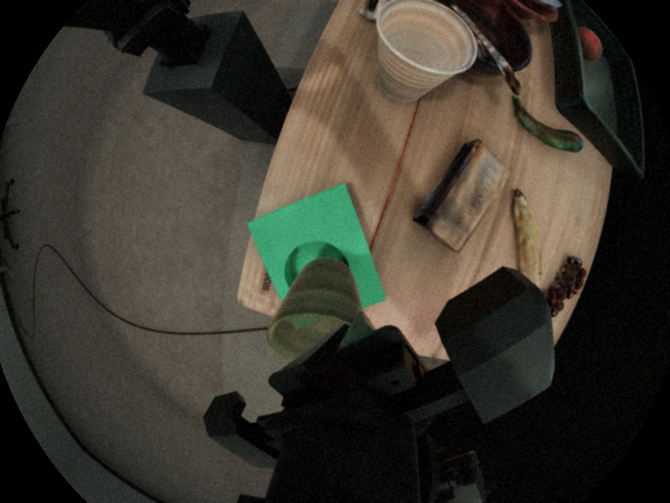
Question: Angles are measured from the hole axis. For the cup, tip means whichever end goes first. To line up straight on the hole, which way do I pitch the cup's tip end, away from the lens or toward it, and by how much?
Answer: Away from the lens, 22°
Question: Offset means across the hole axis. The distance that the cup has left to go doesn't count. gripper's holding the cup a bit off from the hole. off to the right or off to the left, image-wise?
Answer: to the right
